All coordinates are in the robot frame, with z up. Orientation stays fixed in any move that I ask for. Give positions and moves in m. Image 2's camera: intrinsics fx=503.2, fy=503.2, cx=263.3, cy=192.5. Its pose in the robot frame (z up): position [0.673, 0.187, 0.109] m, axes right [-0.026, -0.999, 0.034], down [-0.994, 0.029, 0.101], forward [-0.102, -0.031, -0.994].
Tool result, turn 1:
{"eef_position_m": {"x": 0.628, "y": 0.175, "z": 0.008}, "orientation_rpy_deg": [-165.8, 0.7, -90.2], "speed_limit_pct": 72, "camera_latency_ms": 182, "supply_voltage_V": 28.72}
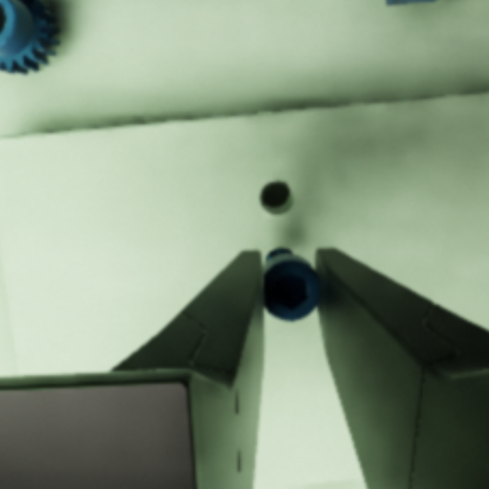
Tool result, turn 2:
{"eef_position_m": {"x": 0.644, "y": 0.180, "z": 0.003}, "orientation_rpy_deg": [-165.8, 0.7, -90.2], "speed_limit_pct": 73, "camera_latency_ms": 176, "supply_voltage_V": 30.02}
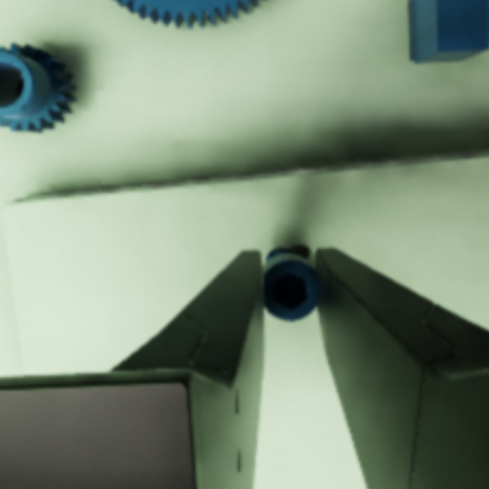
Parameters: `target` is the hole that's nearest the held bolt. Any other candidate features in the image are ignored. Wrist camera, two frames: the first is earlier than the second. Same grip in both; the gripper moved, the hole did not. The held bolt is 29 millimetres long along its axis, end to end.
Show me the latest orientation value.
[-165.8, 0.7, -90.2]
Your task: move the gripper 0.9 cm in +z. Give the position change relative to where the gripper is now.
{"x": 0.000, "y": 0.000, "z": 0.009}
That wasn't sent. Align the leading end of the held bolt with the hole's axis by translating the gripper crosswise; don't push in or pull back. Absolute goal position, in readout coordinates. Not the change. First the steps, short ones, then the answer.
Now at {"x": 0.644, "y": 0.180, "z": 0.003}
Move by {"x": 0.000, "y": -0.005, "z": 0.000}
x: 0.644 + 0.000 = 0.644
y: 0.180 - 0.005 = 0.175
z: 0.003 + 0.000 = 0.003
Final answer: {"x": 0.644, "y": 0.175, "z": 0.003}
